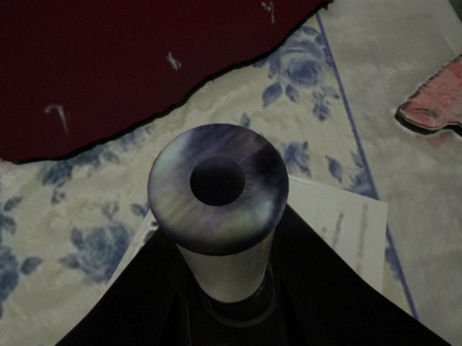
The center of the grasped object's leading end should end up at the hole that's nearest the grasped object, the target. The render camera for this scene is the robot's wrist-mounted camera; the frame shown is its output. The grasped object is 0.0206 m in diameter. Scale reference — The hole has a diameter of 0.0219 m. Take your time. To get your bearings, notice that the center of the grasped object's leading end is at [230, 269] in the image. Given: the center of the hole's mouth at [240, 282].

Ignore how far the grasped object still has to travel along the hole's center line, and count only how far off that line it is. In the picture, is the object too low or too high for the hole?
It's too high in the picture.

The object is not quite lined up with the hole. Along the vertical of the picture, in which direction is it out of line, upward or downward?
Upward

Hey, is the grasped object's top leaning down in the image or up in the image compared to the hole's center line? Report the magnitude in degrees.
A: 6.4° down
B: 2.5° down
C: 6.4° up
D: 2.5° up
D

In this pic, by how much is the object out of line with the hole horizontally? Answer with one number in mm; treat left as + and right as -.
+2.6 mm

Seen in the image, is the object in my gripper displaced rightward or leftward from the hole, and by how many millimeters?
Leftward, 2.6 mm
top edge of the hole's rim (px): [239, 245]
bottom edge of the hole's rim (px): [240, 321]
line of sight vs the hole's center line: 8.0°

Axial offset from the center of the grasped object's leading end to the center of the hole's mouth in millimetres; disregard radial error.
Can't tell exactly when looking along the axis: probably 2 to 15 mm. A look from the side would settle it.
